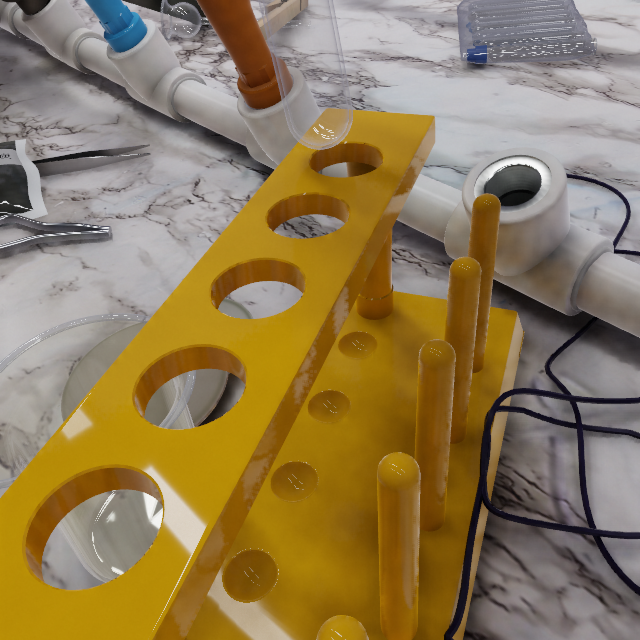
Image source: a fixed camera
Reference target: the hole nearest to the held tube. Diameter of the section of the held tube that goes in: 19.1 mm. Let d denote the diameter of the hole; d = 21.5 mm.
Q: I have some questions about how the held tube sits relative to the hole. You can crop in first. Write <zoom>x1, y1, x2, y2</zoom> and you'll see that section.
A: <zoom>200, 0, 470, 270</zoom>
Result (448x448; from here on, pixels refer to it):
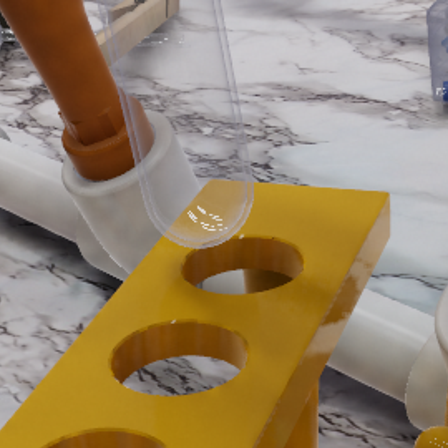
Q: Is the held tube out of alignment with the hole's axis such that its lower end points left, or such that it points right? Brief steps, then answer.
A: Lower end at (209, 245)
30 mm back along its center line: (172, 68)
If it were straight, that would be at (195, 73)
The difference has a component of 23.2 px left
At about 6.1 px/mm, that's 23.2 / 6.1 = 3.8 mm
Its rear end leans asin(3.8 / 30) = 7° that way, so its lower end points right
Final answer: Right
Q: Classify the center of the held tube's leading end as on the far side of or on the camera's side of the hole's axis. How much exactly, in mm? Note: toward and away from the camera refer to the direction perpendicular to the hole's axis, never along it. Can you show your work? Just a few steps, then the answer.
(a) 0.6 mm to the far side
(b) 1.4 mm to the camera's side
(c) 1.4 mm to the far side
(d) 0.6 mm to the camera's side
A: Lower end at (209, 245), hole at (242, 263)
Gap along the axis ≈ 3.4 mm
Pushed straight in, it lands at (211, 262)
Its miss has a component of 3.5 px away from the camera
Scale that way ≈ 2.58 px/mm
Offset = 3.5 / 2.58 = 1.4 mm
Final answer: c
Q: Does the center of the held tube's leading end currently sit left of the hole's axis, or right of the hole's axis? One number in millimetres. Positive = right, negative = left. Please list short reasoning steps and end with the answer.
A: Lower end at (209, 245), hole at (242, 263)
Gap along the axis ≈ 3.4 mm
Pushed straight in, it lands at (211, 262)
Its miss has a component of 31.5 px left
Scale that way ≈ 5.5 px/mm
Offset = 31.5 / 5.5 = 5.7 mm
Final answer: -5.7
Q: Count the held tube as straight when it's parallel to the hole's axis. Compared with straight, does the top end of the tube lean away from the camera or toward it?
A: away
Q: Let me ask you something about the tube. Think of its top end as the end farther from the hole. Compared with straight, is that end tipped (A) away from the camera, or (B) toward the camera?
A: A
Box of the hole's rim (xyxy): [183, 236, 304, 293]
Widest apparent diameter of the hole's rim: 121 px
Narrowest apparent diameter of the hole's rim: 57 px
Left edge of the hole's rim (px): (182, 268)
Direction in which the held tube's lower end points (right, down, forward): [0.21, 0.85, 0.49]
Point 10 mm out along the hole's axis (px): (239, 211)
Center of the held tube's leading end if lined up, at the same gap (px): (241, 246)
